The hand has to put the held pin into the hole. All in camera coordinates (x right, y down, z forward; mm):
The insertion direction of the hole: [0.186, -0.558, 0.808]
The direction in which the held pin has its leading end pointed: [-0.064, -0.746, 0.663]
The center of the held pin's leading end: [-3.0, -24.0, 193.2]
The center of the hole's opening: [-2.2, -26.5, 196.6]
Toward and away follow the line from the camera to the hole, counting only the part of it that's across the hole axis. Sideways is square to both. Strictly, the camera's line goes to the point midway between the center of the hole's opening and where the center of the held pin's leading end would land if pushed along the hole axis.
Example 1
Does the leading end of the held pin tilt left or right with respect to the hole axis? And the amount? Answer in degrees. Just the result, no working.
Left, 18°
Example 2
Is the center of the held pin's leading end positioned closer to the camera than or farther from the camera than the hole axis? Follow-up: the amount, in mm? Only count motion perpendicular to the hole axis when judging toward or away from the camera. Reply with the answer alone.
Farther, 0.2 mm
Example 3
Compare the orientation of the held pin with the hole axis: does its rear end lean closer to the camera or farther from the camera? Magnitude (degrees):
Farther, 8°
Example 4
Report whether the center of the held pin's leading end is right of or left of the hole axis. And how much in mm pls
0.0 mm
